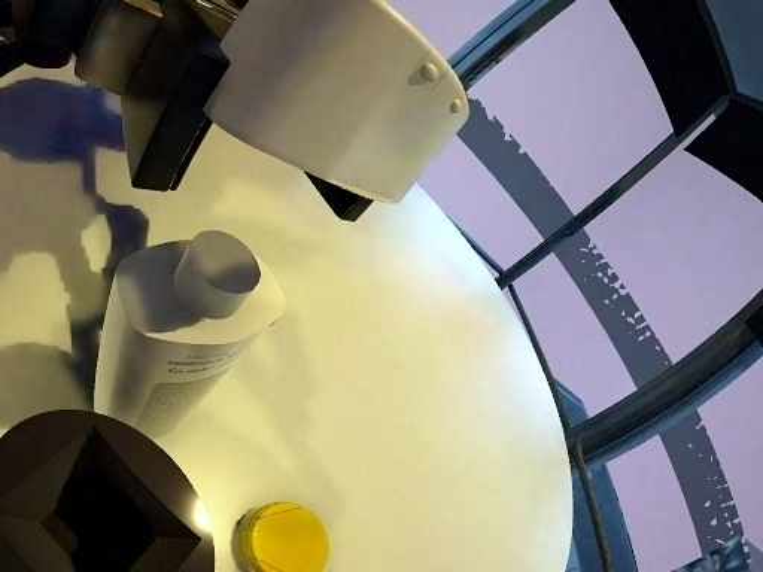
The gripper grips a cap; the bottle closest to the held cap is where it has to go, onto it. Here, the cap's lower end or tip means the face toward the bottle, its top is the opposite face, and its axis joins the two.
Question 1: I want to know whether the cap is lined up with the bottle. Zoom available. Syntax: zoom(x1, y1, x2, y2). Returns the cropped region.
zoom(10, 0, 470, 460)
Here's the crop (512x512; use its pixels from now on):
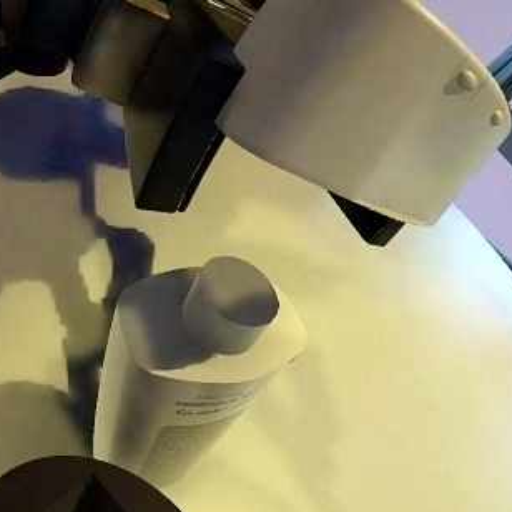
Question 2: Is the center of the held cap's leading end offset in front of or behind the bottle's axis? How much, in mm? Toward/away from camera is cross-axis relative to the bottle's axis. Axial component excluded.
0.4 mm in front
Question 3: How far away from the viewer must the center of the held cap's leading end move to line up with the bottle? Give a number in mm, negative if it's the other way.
+0.4
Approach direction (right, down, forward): [-0.69, 0.58, 0.45]
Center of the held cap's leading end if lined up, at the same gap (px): [335, 164]
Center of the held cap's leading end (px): [336, 166]
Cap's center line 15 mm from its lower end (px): [393, 88]
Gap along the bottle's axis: 32.0 mm
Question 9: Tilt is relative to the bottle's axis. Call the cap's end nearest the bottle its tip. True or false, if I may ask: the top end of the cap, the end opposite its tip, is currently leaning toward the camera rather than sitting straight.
False
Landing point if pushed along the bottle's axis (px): [241, 291]
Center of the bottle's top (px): [240, 289]
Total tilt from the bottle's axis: 11 deg
